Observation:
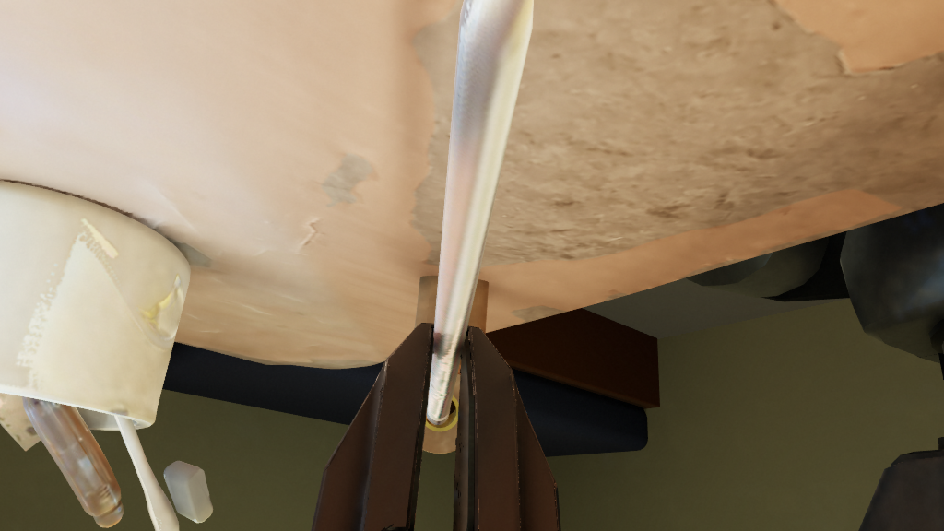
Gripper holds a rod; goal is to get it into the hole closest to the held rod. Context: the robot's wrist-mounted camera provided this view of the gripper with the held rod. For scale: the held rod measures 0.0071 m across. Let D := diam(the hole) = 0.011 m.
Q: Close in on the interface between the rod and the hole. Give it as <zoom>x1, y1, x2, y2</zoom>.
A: <zoom>390, 370, 500, 480</zoom>
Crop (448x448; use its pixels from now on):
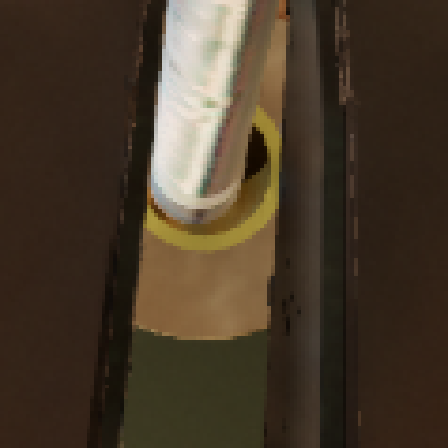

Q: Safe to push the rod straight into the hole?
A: No. Swing the rod's tail end 5° to the left and 22° toward the bottom of the picture, pivoting on its leading end. Move the rod 1.5 mm toward the bottom of the picture. Then push it straight in.

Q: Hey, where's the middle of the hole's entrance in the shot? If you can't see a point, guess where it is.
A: (204, 168)

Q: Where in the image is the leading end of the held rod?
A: (195, 177)

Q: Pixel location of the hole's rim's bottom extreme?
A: (204, 236)

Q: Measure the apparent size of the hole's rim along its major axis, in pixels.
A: 135 px

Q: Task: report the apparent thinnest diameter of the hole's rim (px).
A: 133 px

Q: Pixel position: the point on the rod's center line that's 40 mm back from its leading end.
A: (216, 39)

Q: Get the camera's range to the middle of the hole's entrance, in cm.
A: 22.8 cm

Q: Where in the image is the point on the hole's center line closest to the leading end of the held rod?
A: (195, 197)

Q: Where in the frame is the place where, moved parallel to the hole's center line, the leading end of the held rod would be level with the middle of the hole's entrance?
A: (204, 149)
